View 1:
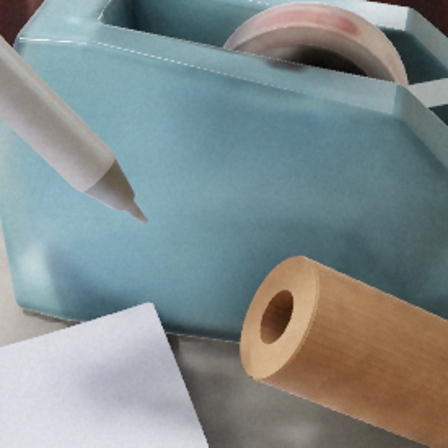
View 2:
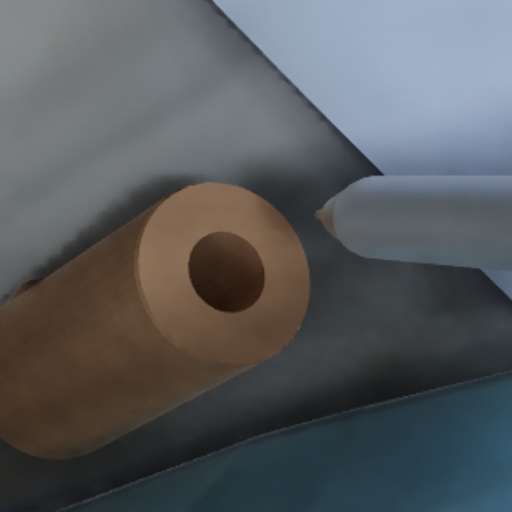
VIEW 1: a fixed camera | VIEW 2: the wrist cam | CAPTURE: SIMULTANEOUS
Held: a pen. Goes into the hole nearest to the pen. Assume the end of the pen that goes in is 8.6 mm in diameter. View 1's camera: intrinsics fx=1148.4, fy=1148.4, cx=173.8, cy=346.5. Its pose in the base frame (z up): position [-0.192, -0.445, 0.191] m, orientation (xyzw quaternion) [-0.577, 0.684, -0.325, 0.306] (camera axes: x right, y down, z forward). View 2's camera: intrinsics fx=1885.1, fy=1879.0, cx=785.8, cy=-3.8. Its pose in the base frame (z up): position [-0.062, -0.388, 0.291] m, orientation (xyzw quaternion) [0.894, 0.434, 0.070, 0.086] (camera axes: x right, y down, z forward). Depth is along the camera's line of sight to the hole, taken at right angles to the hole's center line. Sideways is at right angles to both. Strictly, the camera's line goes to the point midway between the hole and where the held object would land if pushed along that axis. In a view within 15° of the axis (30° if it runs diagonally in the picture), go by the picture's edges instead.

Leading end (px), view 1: (146, 222)
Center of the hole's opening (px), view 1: (276, 317)
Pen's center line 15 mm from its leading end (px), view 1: (79, 155)
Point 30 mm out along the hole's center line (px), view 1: (126, 254)
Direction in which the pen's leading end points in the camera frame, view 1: [0.68, 0.64, 0.36]
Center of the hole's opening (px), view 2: (227, 271)
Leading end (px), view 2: (318, 214)
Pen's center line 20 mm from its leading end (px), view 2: (411, 219)
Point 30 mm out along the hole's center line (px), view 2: (365, 188)
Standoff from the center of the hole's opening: 30.8 mm
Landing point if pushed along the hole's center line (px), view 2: (175, 299)
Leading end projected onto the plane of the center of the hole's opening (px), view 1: (303, 289)

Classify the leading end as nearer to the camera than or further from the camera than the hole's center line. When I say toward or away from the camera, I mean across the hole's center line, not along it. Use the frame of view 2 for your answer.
Nearer

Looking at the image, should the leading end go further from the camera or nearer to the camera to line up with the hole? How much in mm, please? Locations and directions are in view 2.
7.9 mm further

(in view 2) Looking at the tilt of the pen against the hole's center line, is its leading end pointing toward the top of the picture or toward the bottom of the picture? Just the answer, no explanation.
Up

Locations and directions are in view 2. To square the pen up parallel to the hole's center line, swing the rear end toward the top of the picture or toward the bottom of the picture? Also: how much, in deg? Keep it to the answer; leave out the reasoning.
15° up

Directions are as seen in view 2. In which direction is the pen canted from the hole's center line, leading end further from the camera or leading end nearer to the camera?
Further

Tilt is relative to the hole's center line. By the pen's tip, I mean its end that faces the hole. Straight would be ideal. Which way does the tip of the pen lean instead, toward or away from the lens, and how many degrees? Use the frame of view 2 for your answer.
Away from the lens, 15°
